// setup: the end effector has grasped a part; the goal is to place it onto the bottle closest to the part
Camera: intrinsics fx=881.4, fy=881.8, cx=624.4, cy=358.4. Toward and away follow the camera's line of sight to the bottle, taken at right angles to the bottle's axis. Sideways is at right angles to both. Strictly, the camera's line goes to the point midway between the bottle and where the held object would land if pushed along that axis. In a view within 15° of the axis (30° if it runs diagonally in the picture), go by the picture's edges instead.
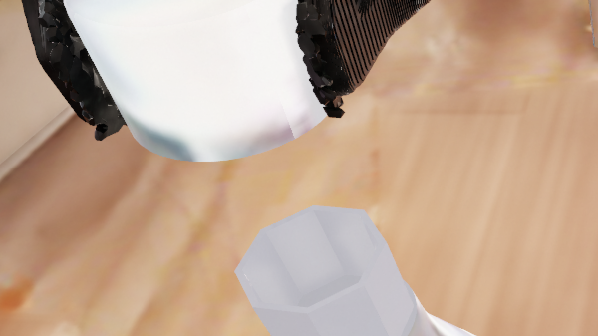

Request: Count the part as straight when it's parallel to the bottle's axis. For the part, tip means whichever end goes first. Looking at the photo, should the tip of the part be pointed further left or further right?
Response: It should be pointed further right.
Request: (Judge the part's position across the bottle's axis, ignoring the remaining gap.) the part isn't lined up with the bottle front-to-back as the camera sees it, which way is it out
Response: back, away from the camera
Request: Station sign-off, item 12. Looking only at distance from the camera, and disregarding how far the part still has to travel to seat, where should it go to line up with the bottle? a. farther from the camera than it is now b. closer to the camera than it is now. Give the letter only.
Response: b
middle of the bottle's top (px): [311, 256]
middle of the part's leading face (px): [238, 102]
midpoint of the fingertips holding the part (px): [203, 84]
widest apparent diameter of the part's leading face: 216 px
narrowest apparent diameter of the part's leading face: 113 px
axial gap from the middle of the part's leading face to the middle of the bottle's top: 34.0 mm
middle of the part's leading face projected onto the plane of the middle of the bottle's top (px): [312, 245]
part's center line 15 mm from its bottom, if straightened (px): [196, 21]
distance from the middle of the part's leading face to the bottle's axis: 3.3 mm
